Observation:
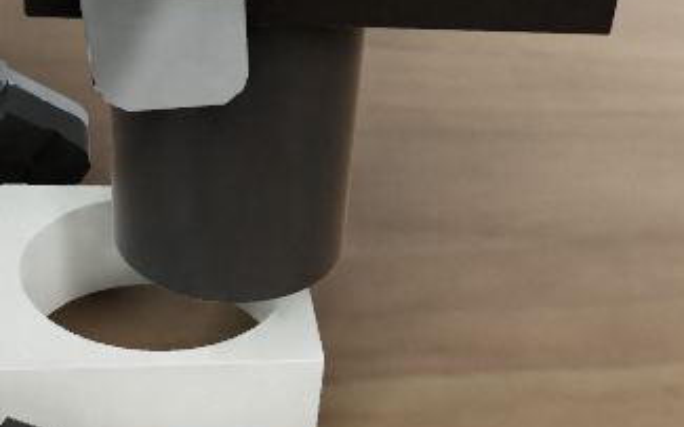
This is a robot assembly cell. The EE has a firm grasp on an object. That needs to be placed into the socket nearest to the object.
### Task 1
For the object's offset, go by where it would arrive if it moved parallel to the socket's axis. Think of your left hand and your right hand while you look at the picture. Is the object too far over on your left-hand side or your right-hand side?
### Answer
It's too far over on the right-hand side.
